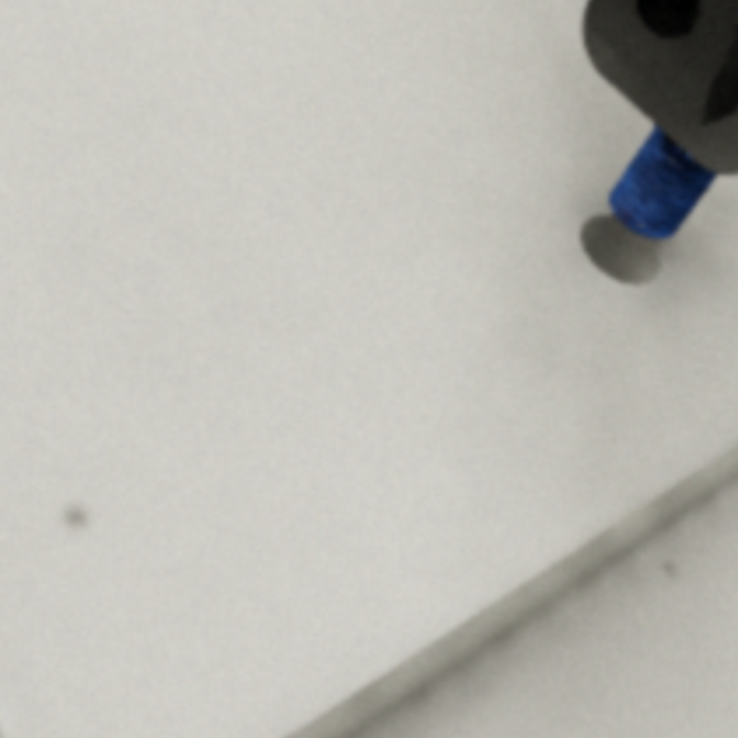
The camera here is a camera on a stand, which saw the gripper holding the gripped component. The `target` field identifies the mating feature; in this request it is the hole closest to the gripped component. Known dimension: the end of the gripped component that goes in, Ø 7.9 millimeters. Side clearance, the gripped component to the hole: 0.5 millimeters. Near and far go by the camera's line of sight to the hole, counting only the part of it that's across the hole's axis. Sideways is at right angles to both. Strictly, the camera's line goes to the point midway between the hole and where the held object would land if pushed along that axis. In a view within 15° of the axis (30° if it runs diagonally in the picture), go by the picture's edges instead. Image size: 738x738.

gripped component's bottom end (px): (643,212)
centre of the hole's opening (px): (621,248)
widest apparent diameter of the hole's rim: 89 px
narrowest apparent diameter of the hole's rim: 55 px
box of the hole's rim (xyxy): [582, 215, 660, 283]
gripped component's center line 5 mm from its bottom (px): (665,180)
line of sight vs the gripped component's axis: 52 deg
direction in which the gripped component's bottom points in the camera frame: [-0.37, 0.70, 0.61]
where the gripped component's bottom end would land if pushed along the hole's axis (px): (631,228)
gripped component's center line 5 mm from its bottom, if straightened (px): (665,180)
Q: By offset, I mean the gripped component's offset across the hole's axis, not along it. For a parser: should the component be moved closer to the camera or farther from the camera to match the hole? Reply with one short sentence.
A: It should be moved closer to the camera.
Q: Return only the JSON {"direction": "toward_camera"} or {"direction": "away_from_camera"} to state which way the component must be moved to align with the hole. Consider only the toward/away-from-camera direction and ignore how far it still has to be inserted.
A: {"direction": "toward_camera"}
